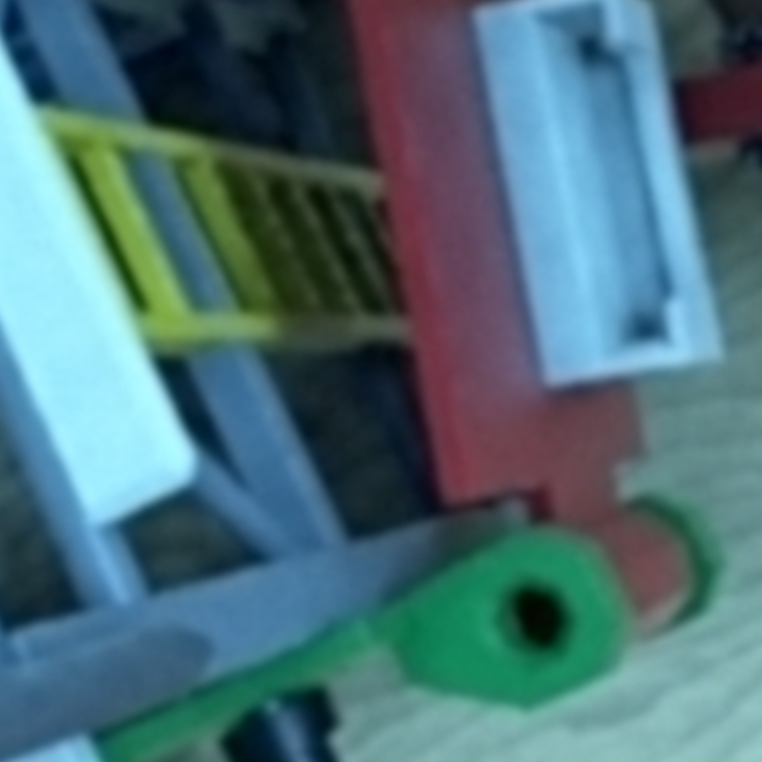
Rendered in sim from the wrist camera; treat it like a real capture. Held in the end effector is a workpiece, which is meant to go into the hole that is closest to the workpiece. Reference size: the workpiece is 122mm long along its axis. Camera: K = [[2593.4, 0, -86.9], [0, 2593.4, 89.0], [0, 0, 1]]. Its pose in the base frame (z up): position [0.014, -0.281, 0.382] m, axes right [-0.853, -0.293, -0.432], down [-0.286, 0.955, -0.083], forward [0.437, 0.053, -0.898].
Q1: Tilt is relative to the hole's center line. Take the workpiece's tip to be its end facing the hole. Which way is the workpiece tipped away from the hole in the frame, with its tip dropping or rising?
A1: rising

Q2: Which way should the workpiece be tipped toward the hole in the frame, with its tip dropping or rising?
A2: dropping

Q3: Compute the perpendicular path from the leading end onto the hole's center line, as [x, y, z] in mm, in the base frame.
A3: [-12.1, -0.2, 0.0]

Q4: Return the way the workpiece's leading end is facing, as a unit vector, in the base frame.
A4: [-0.11, -0.10, -0.99]

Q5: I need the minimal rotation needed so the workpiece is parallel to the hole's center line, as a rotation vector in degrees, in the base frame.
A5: [6, -6, 0]

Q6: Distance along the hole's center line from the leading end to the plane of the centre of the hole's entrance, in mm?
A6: Can't tell exactly when looking along the axis: about 52 to 81 mm. A side view would settle it.

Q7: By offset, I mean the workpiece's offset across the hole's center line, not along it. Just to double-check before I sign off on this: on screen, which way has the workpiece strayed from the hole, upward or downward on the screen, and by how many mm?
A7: Upward, 3.7 mm

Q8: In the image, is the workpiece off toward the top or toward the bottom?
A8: Top

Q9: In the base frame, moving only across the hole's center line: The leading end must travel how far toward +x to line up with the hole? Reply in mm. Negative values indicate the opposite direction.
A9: -12.1

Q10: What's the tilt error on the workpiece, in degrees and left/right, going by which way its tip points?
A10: 7.8° right

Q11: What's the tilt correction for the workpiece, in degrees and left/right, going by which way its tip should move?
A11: 7.8° left
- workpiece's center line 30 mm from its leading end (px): (7, 717)
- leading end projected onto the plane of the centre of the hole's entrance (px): (412, 579)
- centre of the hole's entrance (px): (526, 621)
